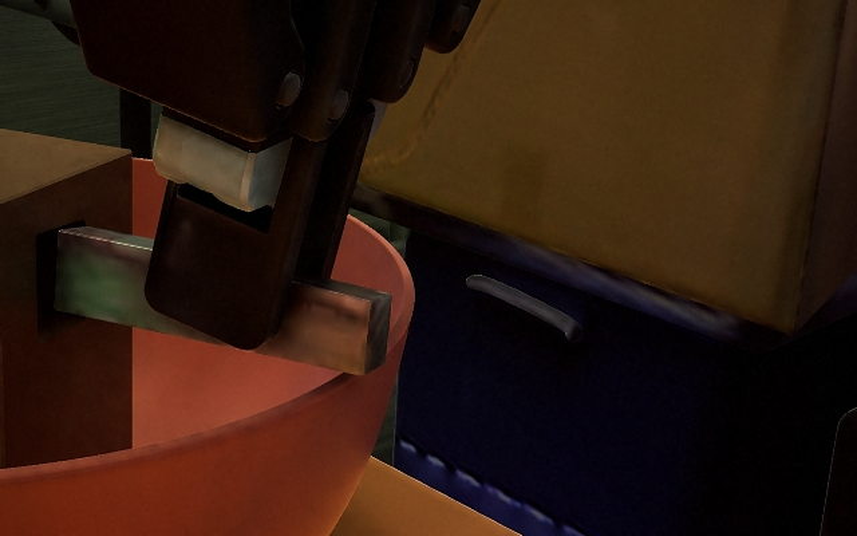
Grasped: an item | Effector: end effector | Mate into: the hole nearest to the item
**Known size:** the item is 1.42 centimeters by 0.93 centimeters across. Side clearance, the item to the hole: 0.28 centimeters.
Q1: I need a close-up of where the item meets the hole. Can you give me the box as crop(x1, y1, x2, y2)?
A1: crop(0, 80, 330, 410)
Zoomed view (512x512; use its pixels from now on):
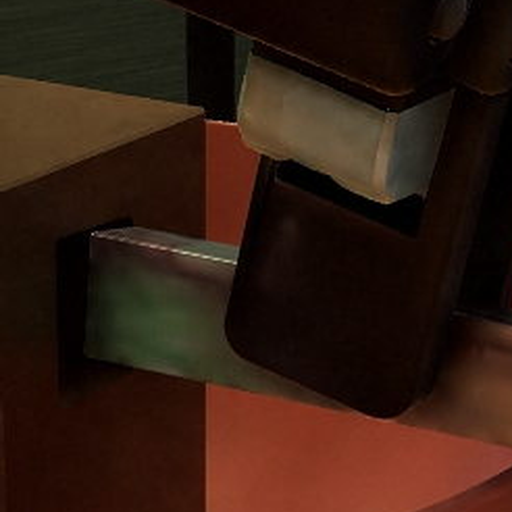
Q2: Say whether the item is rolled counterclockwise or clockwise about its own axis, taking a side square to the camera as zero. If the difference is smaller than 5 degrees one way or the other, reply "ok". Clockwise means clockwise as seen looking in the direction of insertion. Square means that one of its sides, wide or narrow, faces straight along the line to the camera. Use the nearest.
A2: counterclockwise
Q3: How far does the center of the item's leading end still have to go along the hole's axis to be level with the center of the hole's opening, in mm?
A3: 1.9 mm
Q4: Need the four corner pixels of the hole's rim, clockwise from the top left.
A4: (55, 241), (133, 206), (135, 371), (59, 413)
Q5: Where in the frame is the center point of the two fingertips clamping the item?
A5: (365, 347)
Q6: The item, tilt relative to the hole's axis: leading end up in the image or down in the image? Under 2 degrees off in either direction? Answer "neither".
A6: neither
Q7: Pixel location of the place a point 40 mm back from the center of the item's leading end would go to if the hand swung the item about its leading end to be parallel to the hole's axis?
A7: (438, 351)
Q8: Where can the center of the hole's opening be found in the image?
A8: (96, 308)
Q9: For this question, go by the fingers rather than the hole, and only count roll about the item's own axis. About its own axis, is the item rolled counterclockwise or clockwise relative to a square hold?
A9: clockwise
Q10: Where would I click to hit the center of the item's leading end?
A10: (108, 287)
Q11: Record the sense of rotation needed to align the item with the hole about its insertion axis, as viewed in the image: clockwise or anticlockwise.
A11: anticlockwise
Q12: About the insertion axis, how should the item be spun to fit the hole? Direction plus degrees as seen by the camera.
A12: CCW 6°
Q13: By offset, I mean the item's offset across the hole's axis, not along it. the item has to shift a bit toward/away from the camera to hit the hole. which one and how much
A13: away, 1.5 mm
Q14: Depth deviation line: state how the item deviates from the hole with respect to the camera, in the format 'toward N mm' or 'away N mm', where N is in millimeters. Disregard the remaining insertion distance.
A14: toward 1.5 mm
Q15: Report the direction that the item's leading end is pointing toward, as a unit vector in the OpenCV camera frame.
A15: [-0.93, -0.19, 0.32]
